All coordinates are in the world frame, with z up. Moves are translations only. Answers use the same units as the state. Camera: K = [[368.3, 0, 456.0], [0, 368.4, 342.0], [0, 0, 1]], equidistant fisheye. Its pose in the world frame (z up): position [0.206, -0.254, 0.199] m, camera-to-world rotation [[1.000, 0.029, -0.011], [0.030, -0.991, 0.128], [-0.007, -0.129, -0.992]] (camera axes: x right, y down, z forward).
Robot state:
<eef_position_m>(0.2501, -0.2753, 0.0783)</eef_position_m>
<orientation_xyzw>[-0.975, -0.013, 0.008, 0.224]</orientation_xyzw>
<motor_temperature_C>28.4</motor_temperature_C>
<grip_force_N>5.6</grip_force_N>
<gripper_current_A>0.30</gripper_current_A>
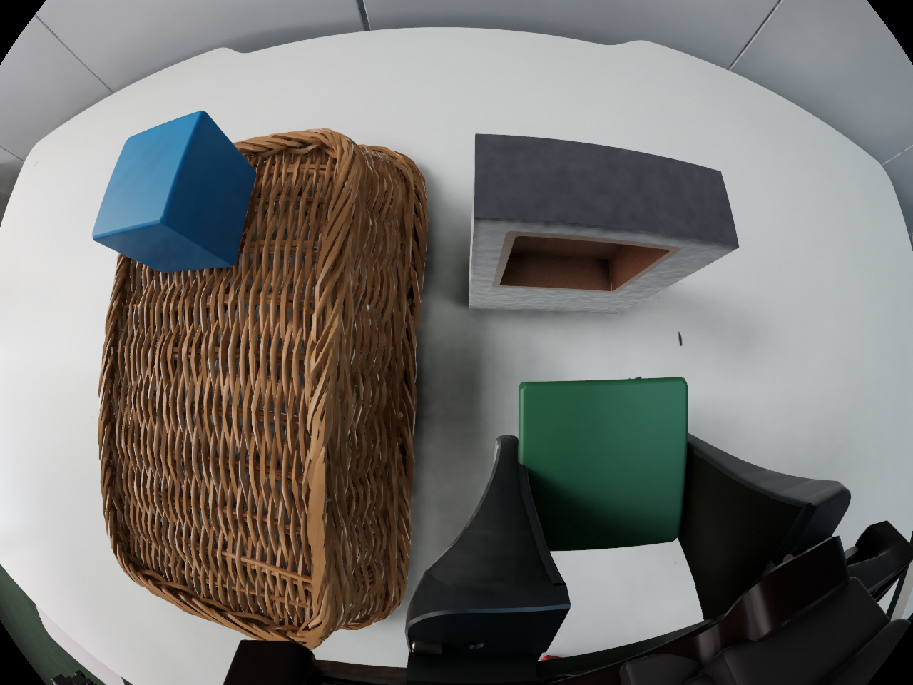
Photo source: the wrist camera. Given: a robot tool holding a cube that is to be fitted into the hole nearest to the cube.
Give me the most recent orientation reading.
[-0.975, -0.013, 0.008, 0.224]

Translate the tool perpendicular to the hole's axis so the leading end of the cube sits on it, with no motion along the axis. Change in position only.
(-0.0027, 0.0000, -0.0067)
